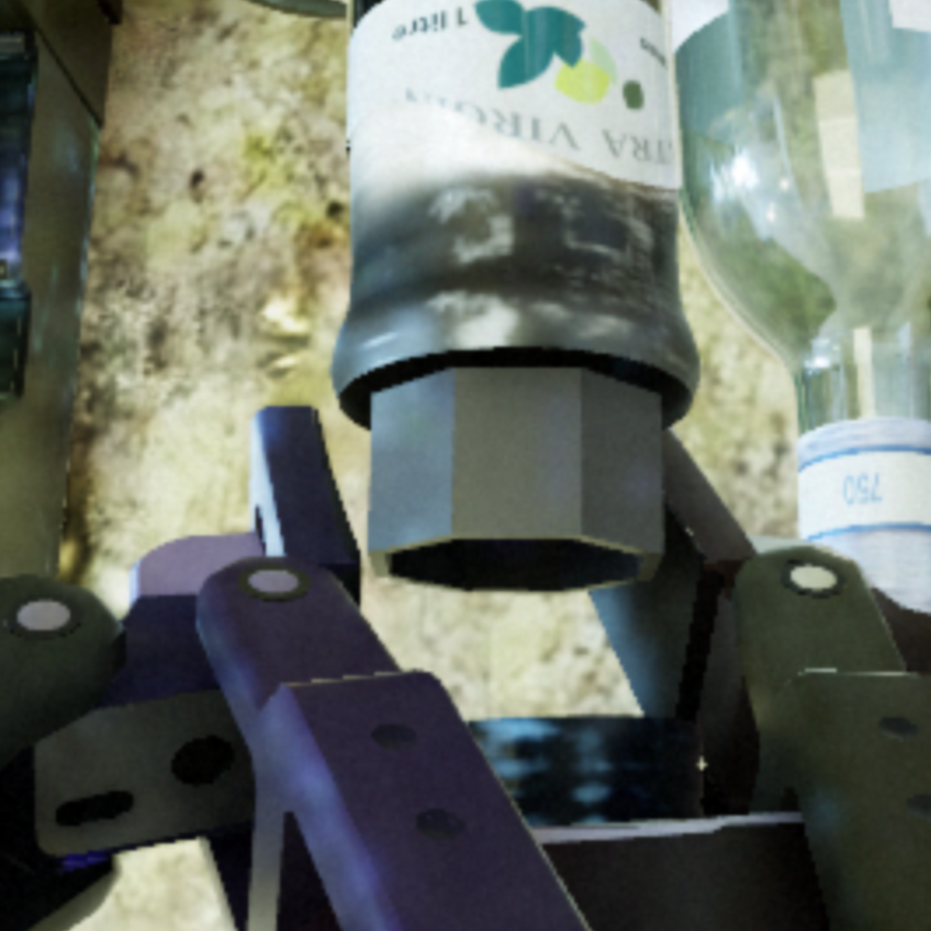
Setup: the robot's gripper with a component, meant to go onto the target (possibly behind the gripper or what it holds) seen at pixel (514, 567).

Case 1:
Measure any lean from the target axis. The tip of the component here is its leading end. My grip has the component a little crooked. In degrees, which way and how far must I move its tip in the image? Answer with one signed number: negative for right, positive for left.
-3°

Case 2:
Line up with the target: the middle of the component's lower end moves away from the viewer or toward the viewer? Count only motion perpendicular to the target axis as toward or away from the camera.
toward

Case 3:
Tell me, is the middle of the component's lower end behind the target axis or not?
yes
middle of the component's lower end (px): x=518, y=738
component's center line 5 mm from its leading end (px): x=519, y=794
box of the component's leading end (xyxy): [336, 714, 700, 757]
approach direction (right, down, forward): [0.08, -0.94, 0.34]
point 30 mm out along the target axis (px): x=501, y=914
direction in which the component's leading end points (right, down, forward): [0.02, -0.93, 0.36]
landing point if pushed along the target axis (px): x=522, y=578
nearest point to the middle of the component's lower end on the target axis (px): x=509, y=732
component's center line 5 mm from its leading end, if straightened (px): x=516, y=794
